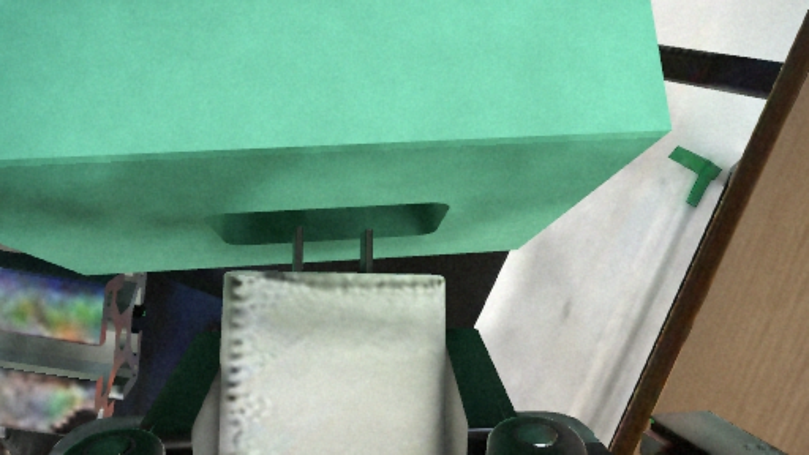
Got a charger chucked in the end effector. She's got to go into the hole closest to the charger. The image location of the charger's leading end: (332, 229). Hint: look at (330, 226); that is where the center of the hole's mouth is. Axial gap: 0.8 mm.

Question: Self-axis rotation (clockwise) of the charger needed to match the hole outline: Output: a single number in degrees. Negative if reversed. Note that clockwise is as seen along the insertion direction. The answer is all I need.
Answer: -10

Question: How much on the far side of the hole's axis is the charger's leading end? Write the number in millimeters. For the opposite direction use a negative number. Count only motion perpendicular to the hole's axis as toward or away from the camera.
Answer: -0.4

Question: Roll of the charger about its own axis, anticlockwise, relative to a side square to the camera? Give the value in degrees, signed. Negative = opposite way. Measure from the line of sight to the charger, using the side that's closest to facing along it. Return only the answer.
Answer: -8

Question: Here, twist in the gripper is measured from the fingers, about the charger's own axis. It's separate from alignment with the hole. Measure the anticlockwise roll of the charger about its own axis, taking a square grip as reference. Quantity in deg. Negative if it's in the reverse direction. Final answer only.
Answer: -10

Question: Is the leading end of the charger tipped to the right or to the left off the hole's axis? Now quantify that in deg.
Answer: Right, 4 degrees

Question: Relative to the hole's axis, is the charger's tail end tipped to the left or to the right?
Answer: Left

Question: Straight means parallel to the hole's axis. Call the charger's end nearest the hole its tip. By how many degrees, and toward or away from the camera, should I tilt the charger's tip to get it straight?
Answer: 3 degrees, away from the camera.

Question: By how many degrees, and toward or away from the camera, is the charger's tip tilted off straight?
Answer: 3 degrees, toward the camera.

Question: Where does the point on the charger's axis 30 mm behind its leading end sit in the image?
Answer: (330, 396)

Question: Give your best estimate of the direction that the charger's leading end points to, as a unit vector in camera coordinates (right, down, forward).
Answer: [0.00, -0.99, 0.17]

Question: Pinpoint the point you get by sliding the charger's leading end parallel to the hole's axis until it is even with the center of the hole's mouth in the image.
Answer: (332, 225)

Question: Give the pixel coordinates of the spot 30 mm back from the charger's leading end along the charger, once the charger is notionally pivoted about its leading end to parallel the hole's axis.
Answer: (341, 396)
